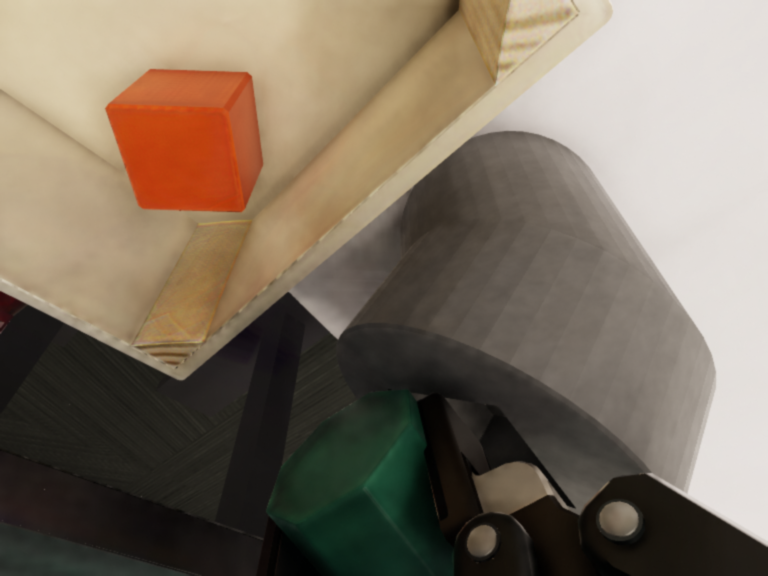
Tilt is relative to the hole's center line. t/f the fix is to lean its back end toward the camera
false
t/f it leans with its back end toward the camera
true
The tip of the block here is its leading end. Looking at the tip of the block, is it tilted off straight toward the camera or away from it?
Away
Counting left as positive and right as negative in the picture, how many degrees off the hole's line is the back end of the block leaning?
4.2°
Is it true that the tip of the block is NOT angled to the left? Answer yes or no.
yes
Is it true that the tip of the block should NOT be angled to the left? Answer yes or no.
no
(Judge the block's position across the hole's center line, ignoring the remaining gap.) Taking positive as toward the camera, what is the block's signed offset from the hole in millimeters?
+5.8 mm
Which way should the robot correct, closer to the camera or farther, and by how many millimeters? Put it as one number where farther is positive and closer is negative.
+5.8 mm
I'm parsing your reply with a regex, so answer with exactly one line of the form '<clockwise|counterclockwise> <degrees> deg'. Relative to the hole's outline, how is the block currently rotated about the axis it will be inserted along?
counterclockwise 7.0 deg
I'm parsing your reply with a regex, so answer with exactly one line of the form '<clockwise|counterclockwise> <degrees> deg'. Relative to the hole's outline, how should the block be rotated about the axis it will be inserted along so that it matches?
clockwise 7.0 deg
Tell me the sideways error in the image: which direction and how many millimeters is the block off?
Left, 9.1 mm
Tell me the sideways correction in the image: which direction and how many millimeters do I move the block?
Right, 9.1 mm
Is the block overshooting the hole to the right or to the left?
left
